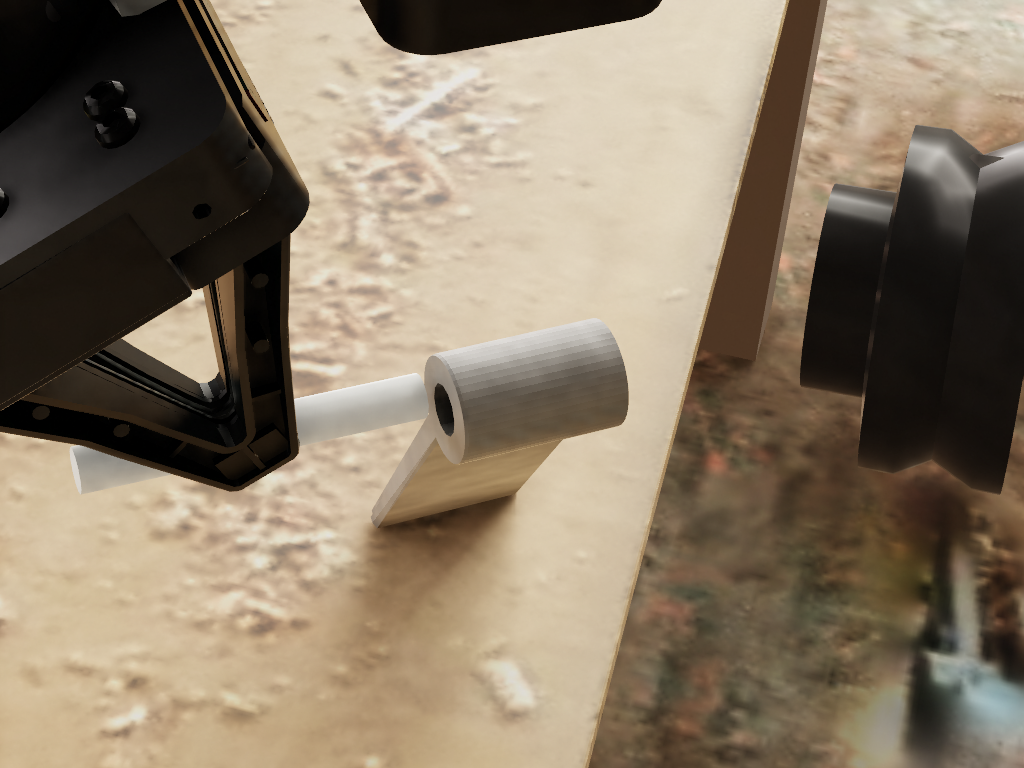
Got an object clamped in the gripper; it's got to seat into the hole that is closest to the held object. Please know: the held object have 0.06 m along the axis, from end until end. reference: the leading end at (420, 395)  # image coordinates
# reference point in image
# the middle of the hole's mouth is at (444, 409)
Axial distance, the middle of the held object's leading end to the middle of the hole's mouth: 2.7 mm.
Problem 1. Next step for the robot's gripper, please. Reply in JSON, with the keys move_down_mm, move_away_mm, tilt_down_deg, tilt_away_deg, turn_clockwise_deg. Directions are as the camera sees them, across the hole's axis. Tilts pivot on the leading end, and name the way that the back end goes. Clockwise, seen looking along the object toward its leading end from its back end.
{"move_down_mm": 3.3, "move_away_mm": -2.5, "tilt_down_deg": 1, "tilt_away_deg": -1, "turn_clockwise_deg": 0}

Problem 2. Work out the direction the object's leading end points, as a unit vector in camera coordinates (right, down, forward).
[0.93, -0.20, 0.31]

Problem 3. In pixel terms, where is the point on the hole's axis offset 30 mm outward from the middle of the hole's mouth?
(276, 448)

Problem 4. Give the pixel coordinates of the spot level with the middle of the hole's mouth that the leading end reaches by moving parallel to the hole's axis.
(435, 392)
